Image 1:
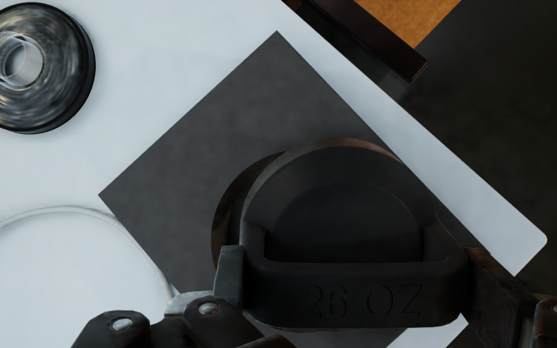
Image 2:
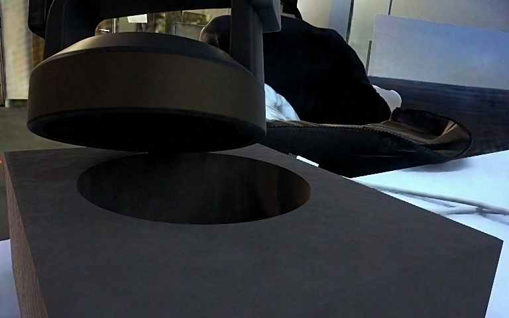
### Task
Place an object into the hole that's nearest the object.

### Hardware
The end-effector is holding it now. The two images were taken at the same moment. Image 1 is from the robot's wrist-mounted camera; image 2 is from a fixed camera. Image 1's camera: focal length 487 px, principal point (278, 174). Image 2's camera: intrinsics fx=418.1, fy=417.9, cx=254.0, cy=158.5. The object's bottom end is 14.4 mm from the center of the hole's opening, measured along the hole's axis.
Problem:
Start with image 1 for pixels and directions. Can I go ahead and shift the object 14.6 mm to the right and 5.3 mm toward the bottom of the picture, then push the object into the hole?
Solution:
Not yet. That move goes the wrong way. Swing the object's tail end 8° to the left and 21° toward the top of the picture, pivoting on its leading end. Shift the object 14.6 mm to the left and 5.3 mm toward the bottom of the picture. Then slide it straight in.
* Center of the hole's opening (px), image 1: (300, 240)
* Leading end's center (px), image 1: (333, 228)
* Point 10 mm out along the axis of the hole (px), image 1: (298, 241)
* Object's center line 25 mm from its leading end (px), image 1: (344, 255)
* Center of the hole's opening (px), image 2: (198, 178)
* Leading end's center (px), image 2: (153, 137)
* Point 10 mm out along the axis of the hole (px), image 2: (199, 151)
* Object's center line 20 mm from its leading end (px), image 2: (155, 80)
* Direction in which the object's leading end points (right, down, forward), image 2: [0.01, 0.99, -0.13]
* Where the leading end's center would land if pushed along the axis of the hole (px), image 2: (153, 178)
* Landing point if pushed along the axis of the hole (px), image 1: (333, 228)
